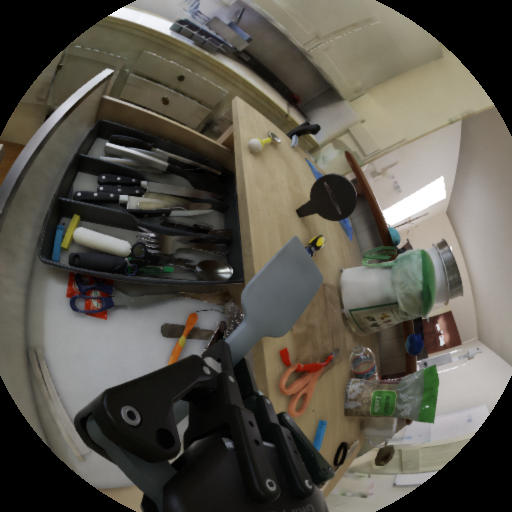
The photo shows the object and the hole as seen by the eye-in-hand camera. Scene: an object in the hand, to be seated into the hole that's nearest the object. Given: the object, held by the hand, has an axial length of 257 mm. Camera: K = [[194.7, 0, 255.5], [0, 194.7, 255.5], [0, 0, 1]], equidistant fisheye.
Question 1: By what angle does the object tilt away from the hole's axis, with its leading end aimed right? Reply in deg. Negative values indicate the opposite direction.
14

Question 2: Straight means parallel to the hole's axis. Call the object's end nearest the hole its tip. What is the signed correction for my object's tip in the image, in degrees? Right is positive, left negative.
-14°

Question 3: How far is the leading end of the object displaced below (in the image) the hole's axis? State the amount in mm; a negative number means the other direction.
5

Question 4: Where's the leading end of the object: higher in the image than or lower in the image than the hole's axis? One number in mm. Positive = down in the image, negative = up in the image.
5

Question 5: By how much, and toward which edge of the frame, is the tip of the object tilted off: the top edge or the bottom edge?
21° toward the top edge
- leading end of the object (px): (311, 257)
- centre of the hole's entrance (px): (333, 198)
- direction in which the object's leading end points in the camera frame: [0.64, -0.66, 0.39]
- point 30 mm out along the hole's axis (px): (331, 201)

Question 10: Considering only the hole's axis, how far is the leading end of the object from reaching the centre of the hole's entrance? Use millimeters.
Unclear from nearly end-on: roughly 209 to 249 mm. A look from the side would settle it.
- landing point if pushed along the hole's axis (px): (339, 202)
